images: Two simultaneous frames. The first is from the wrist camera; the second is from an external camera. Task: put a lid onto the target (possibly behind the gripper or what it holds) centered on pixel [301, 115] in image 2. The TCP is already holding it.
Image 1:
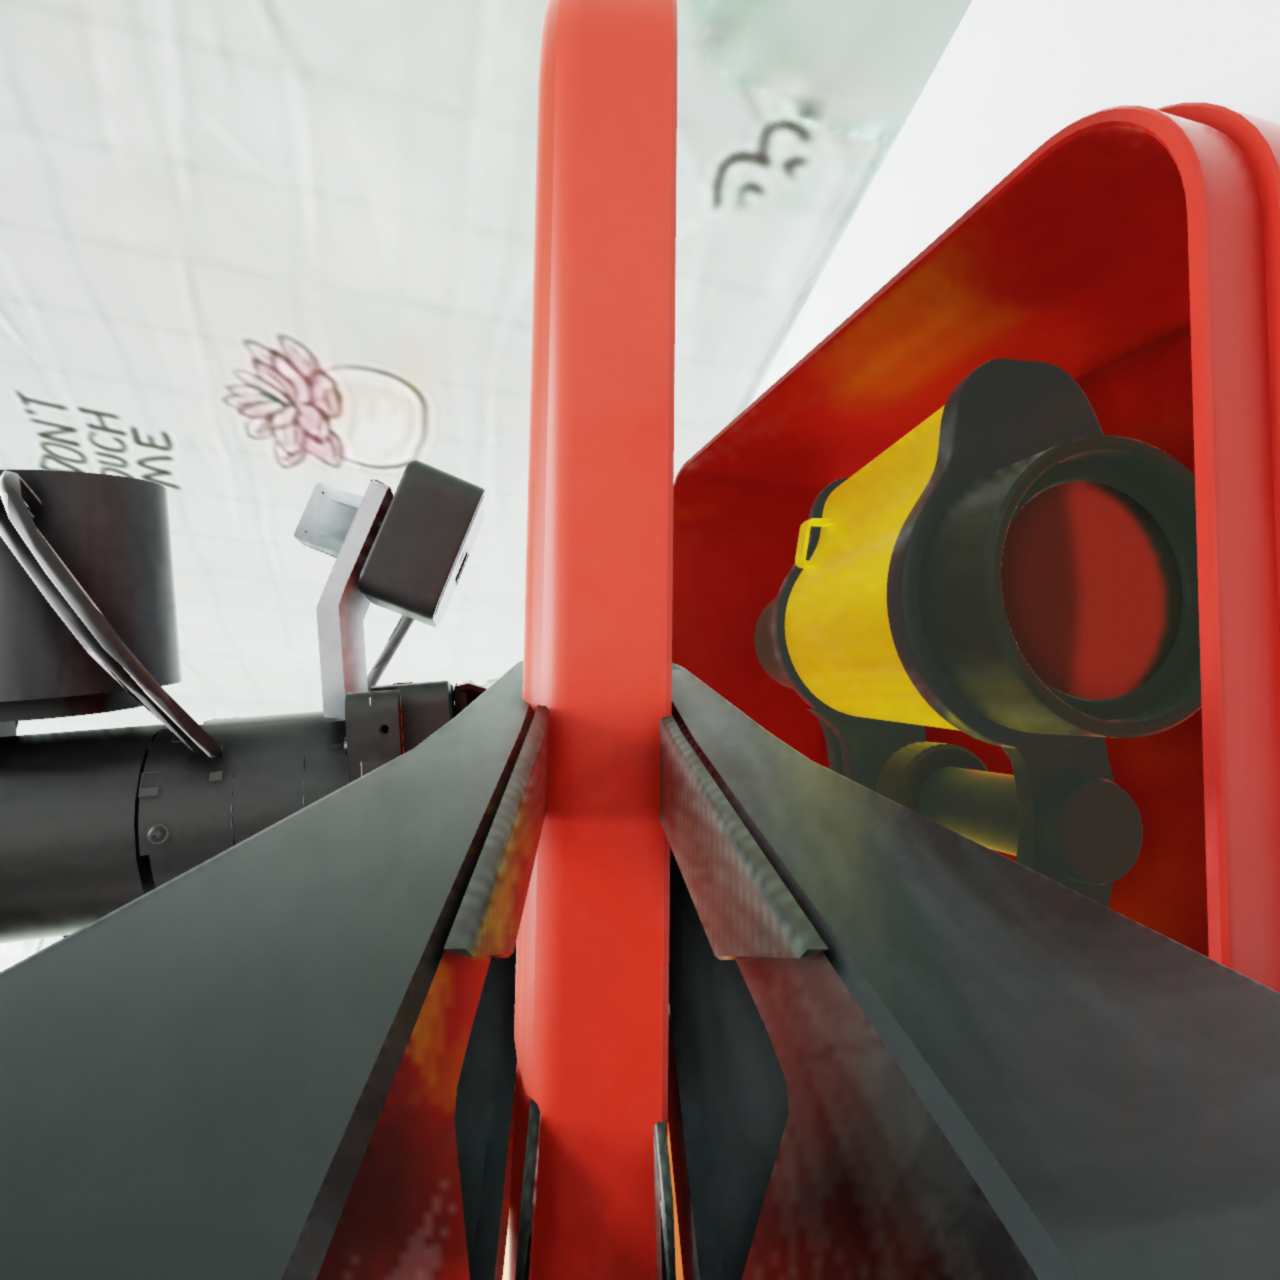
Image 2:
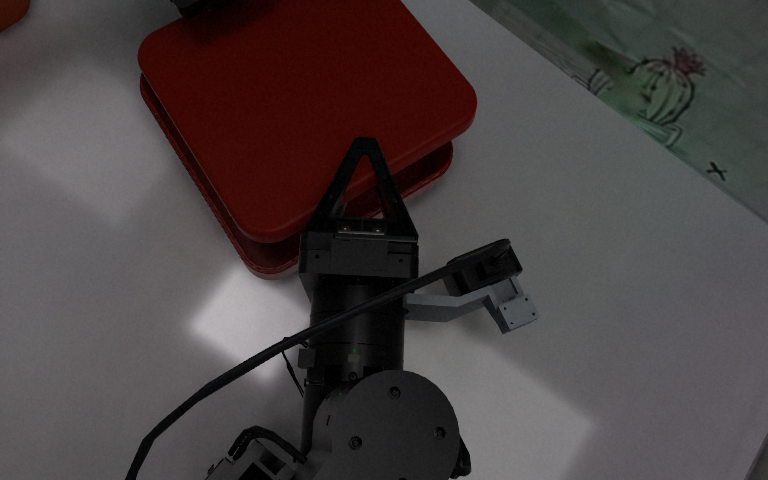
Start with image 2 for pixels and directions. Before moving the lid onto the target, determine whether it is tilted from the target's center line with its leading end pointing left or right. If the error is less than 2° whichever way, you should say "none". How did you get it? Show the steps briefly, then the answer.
Leading end at (306, 85)
10 mm back along its center line: (304, 77)
If it were straight, that would be at (306, 79)
The difference has a component of 2.4 px left
At about 1.48 px/mm, that's 2.4 / 1.48 = 1.6 mm
Its back end leans asin(1.6 / 10) = 9° that way, so its leading end points right
So: right

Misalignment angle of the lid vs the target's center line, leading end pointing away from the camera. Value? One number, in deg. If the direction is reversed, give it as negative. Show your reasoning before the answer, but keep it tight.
If it were straight, the lid would be seen about 23° from end-on
It's seen about 35° from end-on
Its back end leans 35 - 23 = 12° farther from the camera, so its leading end points closer to the camera
So: -12

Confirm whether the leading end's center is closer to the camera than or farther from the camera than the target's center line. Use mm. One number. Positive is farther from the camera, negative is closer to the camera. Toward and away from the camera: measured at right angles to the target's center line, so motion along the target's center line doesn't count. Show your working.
Image 2: leading end at (306, 85), target at (301, 115)
Image 1: leading end at (642, 748), target at (785, 798)
Let g be the gap along the axis, d the offset away from image 2's camera, and s the offset to the right in image 2
s ≈ 2.1 mm
In image 2 it looks 20.8 mm out along the axis: 0.34 g + 0.94 d - 0.01 s = 20.8
In image 1 it looks 27.9 mm out along the axis: 0.9 g + 0.33 d - 0.29 s = 27.9
Solving: g = 27.2 mm, d = 12.3 mm
So: +12.3

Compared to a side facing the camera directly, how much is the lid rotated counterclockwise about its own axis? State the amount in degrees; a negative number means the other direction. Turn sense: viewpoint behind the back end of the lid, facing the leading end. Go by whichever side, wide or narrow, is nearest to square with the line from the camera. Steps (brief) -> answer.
Across its leading end, its midline runs from (189, 149) to (414, 26)
Square to the camera, that would run from (176, 110) to (432, 60)
So it's rolled about 21° counterclockwise
So: +21

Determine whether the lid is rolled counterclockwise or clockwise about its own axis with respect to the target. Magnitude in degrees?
0°

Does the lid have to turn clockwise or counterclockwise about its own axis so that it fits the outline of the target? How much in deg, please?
0°

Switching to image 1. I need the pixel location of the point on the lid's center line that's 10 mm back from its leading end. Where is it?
(592, 748)

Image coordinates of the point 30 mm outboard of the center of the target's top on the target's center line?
(639, 797)

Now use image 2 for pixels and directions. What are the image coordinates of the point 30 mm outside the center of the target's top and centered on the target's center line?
(302, 100)

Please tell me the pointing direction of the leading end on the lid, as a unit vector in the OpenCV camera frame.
[0.01, 0.35, 0.94]

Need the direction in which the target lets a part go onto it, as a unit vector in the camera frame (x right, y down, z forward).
[-0.15, 0.15, 0.98]

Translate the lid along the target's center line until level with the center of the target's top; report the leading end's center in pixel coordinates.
(305, 100)

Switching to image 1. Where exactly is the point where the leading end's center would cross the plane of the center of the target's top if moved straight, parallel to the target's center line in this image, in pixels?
(767, 751)
